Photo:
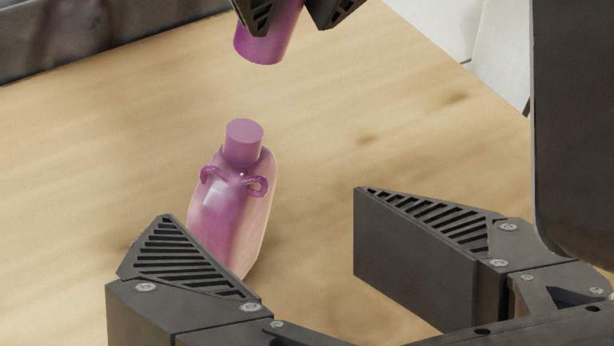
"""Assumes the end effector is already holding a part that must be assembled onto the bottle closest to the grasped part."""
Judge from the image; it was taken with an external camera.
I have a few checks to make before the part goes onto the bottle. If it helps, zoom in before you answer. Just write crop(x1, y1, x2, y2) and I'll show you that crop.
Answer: crop(170, 40, 350, 220)
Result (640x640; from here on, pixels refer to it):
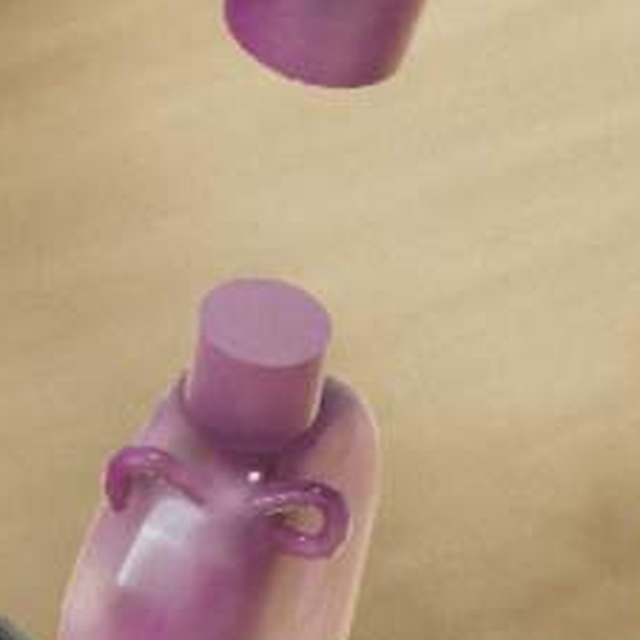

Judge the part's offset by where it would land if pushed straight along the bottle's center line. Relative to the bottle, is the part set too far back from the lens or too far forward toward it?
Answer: Too far forward toward the lens, 1.6 mm.

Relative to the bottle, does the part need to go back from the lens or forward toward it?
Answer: Back from the lens, 1.6 mm.

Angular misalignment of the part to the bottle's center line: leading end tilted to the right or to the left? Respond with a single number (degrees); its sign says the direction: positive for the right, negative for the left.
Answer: -5.7

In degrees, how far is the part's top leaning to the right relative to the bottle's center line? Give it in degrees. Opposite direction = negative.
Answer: 5.7

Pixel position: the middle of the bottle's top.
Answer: [265, 321]

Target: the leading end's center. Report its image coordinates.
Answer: [314, 32]

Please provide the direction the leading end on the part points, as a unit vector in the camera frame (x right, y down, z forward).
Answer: [-0.27, 0.71, 0.65]

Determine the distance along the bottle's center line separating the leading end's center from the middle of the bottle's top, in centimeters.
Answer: 3.14 cm

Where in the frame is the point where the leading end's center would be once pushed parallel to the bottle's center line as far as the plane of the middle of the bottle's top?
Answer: [261, 333]
